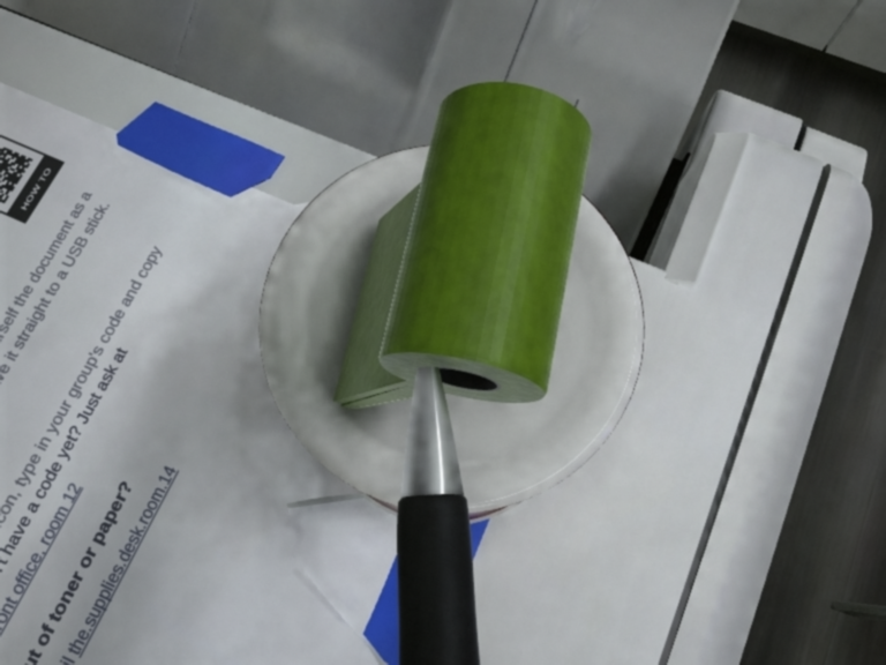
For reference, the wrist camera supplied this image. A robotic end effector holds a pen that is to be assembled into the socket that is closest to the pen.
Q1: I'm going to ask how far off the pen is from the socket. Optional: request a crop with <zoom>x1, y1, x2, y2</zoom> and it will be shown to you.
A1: <zoom>230, 235, 660, 665</zoom>
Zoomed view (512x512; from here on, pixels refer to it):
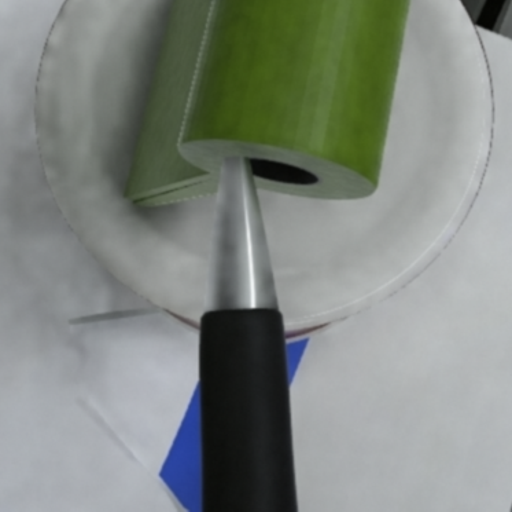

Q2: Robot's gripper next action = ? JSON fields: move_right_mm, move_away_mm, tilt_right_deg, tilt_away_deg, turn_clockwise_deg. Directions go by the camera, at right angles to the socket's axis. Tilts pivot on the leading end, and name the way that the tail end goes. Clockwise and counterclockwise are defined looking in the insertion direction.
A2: {"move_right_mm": 5.5, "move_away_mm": 8.9, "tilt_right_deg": -14, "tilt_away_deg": 0, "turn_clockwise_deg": 0}

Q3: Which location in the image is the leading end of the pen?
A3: (235, 159)

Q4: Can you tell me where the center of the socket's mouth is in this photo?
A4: (276, 171)

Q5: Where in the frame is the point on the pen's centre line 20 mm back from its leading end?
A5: (242, 320)

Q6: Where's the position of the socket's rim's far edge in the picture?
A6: (273, 180)

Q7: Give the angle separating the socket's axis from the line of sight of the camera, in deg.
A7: 77

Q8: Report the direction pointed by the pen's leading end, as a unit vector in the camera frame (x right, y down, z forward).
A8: [-0.04, -0.96, 0.27]

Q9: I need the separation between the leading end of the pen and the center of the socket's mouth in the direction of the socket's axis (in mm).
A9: 1.5

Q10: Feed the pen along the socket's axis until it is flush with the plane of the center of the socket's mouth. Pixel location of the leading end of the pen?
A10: (238, 147)

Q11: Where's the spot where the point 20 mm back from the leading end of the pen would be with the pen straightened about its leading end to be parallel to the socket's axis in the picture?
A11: (200, 316)

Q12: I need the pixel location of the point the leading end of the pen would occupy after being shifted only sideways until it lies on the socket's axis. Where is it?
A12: (273, 182)
